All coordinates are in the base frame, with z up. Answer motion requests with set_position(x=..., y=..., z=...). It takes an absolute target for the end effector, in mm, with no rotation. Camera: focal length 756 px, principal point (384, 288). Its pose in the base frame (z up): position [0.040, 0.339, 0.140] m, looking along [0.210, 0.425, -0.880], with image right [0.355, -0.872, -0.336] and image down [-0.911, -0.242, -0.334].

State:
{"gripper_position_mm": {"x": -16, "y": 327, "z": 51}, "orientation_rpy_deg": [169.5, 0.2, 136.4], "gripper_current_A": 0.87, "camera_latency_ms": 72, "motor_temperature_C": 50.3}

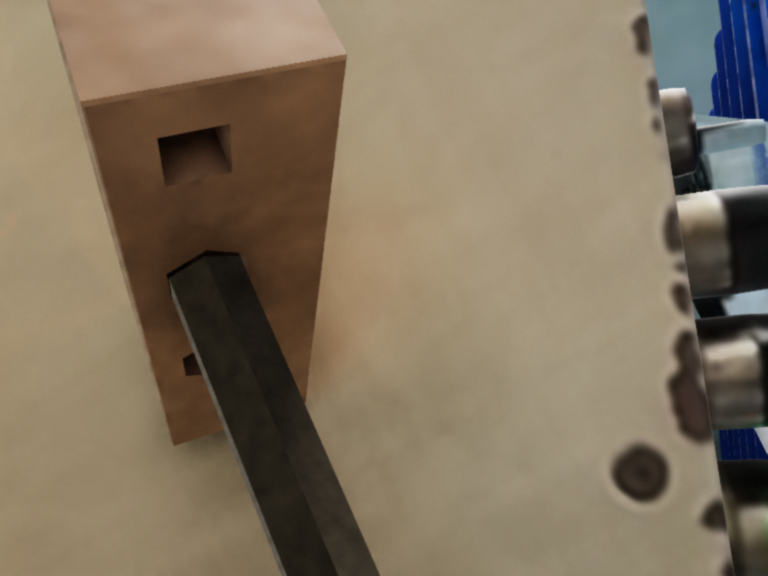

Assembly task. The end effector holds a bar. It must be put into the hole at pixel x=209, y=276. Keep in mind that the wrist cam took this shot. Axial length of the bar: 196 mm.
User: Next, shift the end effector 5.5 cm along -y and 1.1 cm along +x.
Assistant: set_position(x=-5, y=272, z=51)
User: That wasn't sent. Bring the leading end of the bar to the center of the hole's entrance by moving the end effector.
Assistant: set_position(x=-14, y=333, z=42)
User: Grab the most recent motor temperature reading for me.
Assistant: 50.3 C
